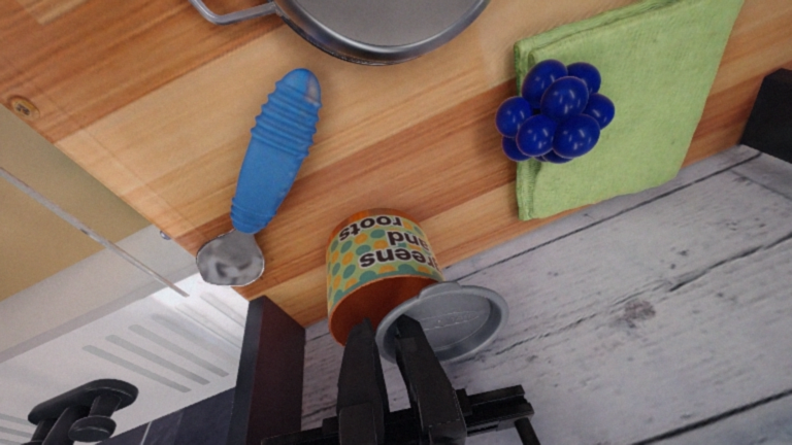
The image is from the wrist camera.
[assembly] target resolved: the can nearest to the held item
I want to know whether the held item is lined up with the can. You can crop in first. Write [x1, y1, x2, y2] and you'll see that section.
[290, 55, 680, 445]
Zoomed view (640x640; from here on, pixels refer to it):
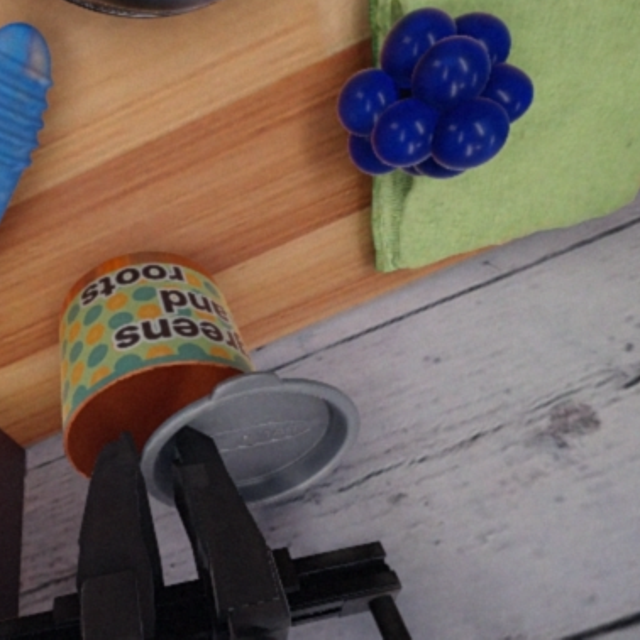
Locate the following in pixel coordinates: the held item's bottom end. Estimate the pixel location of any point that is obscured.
(245, 436)
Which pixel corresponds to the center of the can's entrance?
(169, 433)
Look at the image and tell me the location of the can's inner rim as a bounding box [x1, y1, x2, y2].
[67, 364, 265, 489]
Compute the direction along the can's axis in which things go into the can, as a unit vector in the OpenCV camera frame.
[-0.19, -0.60, 0.77]
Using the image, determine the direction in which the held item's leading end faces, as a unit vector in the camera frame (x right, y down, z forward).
[-0.17, -0.63, 0.76]
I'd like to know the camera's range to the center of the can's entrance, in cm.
16.0 cm
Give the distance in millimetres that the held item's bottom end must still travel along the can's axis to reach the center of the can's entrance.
5.6 mm
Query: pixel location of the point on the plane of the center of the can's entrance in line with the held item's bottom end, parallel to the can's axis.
(240, 420)
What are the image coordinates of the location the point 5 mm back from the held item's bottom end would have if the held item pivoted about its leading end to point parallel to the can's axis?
(250, 451)
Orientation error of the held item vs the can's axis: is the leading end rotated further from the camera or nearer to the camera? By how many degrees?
Nearer, 1 degree
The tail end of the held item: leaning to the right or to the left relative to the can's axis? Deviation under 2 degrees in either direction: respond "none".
none
